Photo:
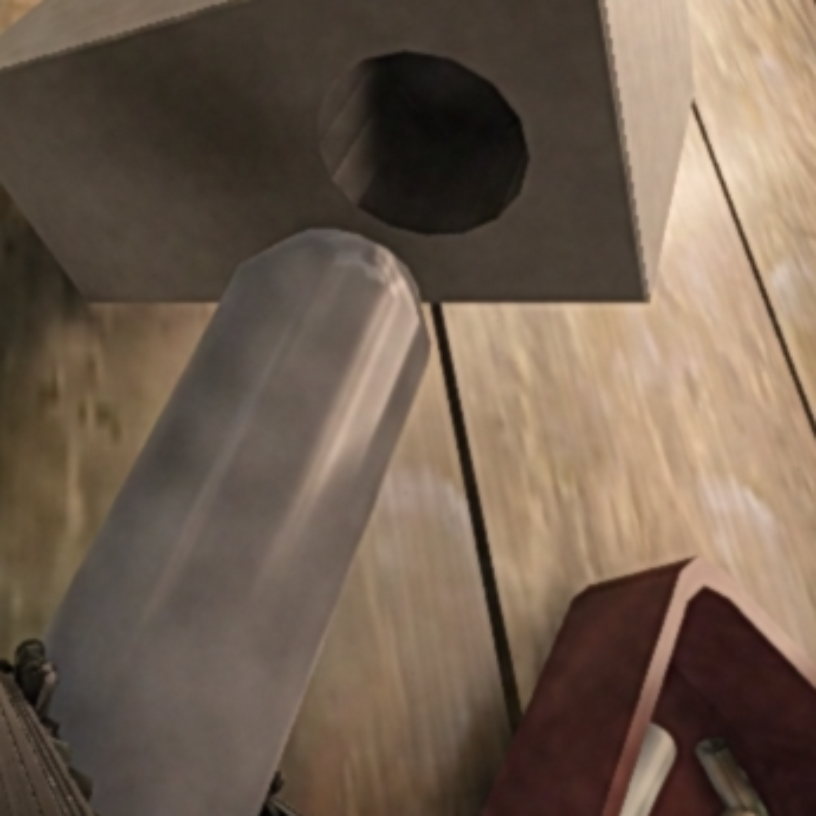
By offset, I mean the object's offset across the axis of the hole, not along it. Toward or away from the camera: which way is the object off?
Away from the camera

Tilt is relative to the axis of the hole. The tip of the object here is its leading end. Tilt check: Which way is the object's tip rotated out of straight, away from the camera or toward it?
The tip is rotated 10° toward the camera.

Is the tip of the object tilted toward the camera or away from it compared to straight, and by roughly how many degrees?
Toward the camera, 10°
